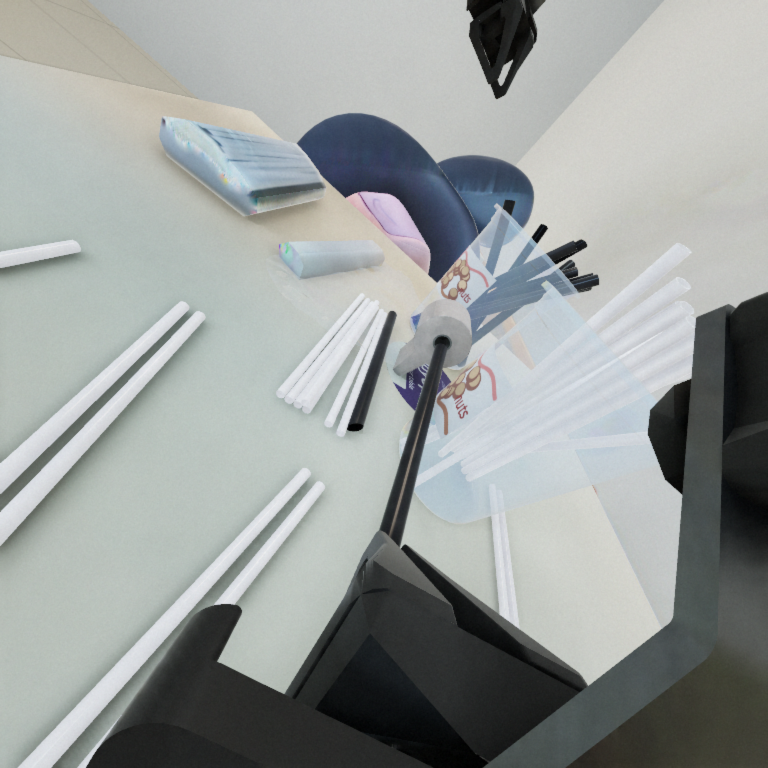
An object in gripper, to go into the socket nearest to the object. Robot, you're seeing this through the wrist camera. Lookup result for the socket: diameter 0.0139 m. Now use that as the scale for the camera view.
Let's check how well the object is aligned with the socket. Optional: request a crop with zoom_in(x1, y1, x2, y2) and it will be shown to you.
zoom_in(390, 310, 490, 410)
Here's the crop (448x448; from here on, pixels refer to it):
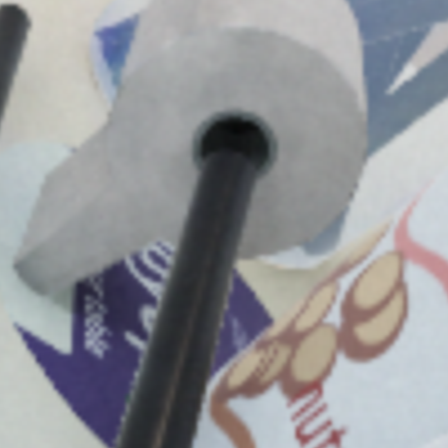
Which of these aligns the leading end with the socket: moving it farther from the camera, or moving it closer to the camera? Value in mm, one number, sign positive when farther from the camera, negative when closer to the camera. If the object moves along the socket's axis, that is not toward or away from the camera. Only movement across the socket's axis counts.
0
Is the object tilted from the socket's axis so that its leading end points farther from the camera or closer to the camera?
closer
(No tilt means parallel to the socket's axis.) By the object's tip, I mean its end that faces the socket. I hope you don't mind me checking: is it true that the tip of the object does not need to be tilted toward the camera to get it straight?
Yes
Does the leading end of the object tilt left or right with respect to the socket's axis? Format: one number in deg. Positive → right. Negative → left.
4
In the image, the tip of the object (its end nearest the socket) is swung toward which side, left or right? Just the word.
right
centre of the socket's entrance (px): [233, 149]
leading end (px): [227, 175]
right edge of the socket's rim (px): [269, 152]
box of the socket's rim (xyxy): [199, 117, 268, 179]
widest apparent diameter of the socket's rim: 69 px
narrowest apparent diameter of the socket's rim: 62 px
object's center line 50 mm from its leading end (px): [186, 325]
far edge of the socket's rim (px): [230, 180]
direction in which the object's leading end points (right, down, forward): [0.28, -0.59, 0.76]
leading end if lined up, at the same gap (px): [230, 176]
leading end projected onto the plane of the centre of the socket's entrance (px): [230, 147]
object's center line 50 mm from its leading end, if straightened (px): [211, 308]
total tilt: 6°
